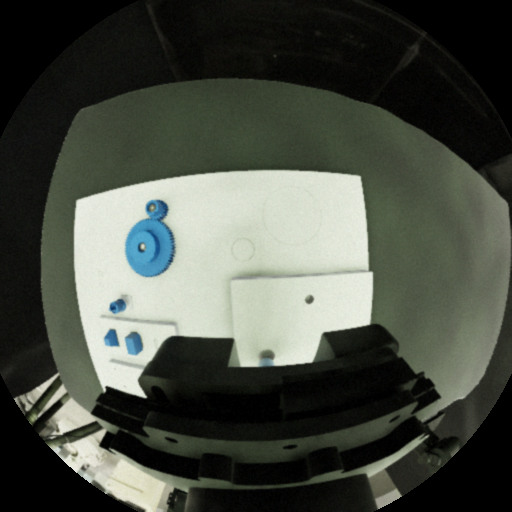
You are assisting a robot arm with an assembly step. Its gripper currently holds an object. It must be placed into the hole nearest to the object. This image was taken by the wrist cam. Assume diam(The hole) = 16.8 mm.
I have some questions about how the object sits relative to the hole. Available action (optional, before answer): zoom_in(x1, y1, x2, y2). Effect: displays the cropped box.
zoom_in(210, 310, 310, 410)
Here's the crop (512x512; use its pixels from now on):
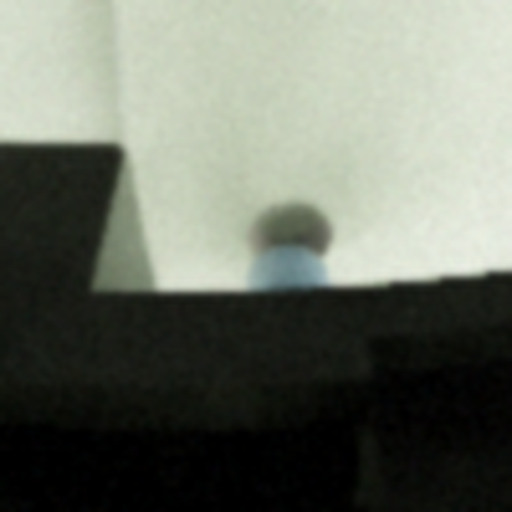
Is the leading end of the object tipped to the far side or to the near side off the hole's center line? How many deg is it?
Hard to tell from this view: somewhere between 2° to the near side and 29° to the far side. I'd look again from closer, or from another side.
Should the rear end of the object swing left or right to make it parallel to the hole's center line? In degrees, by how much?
Can't tell exactly from this view: somewhere between 6° left and 25° right. A closer look or another angle would help.
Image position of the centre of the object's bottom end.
(287, 283)
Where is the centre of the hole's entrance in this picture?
(290, 237)
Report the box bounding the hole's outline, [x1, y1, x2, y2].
[248, 202, 332, 271]
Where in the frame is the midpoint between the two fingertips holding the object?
(291, 322)
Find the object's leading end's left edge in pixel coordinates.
(245, 288)
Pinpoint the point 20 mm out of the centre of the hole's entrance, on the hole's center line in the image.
(298, 290)
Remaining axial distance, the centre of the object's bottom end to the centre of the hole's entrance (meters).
0.0144 m
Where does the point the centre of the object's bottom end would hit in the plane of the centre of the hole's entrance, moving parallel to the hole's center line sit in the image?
(282, 245)
